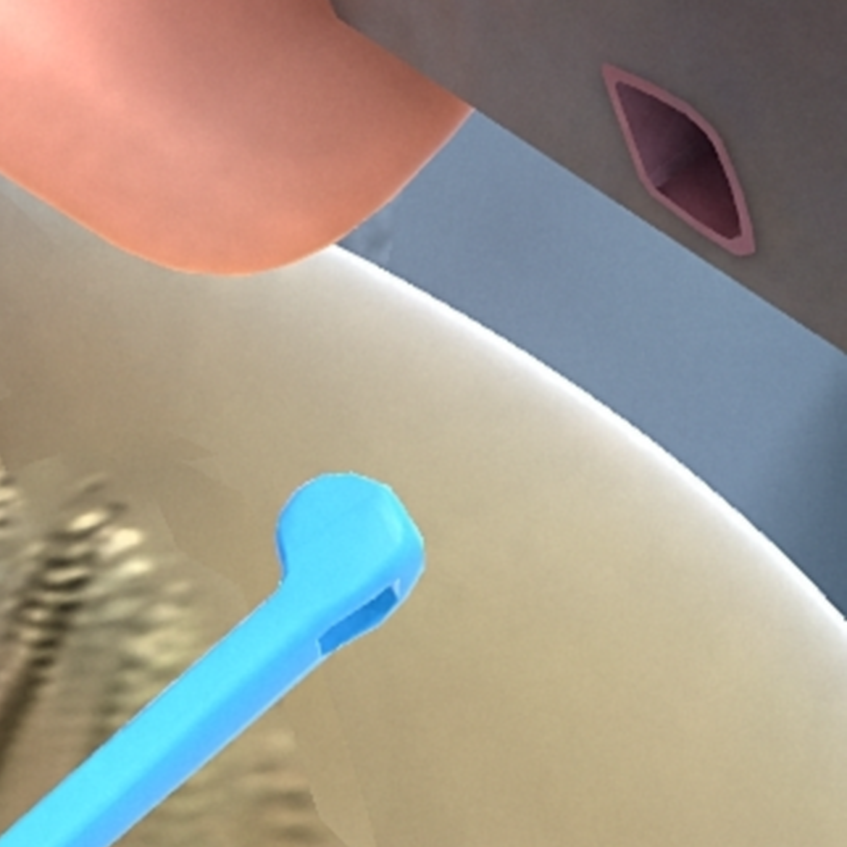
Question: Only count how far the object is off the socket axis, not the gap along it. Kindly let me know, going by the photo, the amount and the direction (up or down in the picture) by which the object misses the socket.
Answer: Down, 6.5 mm

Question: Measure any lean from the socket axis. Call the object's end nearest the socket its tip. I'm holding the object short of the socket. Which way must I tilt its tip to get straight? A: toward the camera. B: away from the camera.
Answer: A

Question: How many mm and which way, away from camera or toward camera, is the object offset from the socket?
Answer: 9.6 mm toward the camera.

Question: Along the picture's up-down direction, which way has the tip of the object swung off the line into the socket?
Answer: Upward
